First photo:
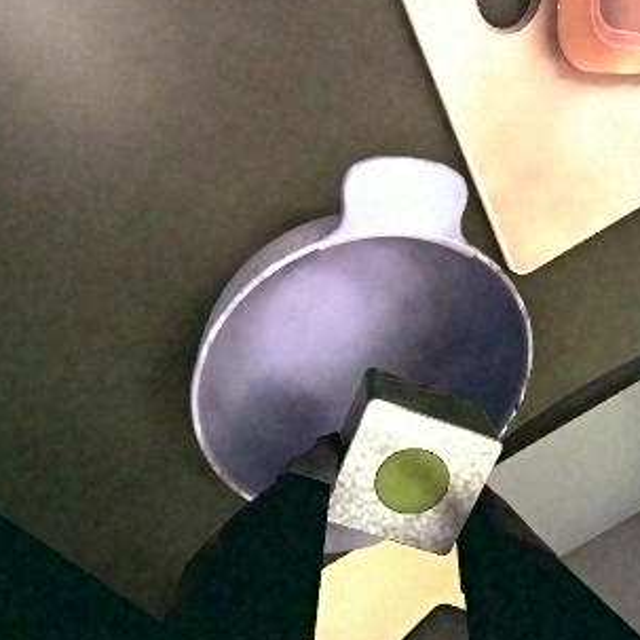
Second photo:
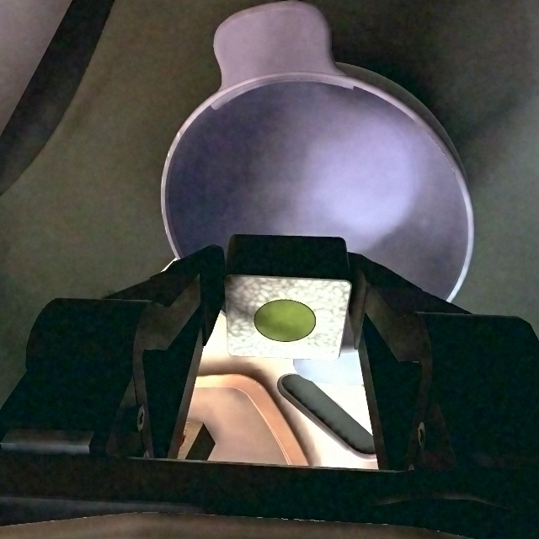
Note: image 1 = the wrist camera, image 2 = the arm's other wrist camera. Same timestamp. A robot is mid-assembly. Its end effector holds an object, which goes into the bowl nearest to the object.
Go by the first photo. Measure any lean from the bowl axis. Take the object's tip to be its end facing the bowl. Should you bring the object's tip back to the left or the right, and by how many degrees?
The left, 7°
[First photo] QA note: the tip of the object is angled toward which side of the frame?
Right
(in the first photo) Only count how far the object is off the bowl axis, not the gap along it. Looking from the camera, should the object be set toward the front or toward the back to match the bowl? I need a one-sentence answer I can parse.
It should be set toward the back.
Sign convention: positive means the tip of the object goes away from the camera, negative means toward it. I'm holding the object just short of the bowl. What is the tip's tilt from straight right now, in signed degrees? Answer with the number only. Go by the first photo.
15
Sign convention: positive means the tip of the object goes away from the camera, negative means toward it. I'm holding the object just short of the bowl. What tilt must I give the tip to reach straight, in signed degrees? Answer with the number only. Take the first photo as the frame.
-15
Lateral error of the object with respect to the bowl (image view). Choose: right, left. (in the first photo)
Right
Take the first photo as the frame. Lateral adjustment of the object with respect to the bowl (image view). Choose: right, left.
Left
